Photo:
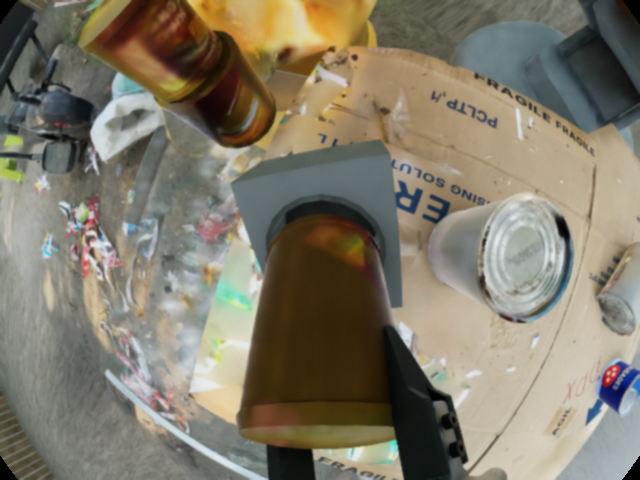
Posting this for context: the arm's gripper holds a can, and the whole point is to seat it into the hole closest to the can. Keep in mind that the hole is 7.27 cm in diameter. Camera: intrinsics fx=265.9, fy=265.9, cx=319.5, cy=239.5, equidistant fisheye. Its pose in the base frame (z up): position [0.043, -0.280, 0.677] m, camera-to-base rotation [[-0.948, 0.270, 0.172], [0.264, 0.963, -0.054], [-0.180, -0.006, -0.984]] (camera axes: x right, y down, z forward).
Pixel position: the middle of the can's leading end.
[323, 260]
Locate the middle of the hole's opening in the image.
[324, 253]
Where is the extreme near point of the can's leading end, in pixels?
[334, 212]
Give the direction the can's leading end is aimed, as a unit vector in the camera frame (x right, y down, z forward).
[0.00, -0.62, 0.78]
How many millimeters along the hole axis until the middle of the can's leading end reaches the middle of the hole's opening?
7.9 mm
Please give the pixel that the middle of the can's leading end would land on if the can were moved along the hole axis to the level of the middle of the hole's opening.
[325, 253]
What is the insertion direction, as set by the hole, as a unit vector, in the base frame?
[-0.11, -0.49, -0.87]
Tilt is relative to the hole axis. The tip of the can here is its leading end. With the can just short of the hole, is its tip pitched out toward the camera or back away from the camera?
Out toward the camera
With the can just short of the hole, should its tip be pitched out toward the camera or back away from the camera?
Back away from the camera
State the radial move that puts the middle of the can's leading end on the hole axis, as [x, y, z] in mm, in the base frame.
[0.1, -0.2, 0.1]
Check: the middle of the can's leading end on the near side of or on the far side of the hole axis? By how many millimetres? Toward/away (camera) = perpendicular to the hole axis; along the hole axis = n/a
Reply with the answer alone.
0.2 mm to the far side
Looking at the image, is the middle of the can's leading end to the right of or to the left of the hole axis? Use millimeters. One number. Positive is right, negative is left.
0.2
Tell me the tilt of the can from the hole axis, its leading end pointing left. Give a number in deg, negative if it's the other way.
9
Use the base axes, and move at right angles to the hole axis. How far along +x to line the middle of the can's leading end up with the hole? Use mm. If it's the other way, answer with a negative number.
0.1
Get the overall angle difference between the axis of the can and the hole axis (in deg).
12
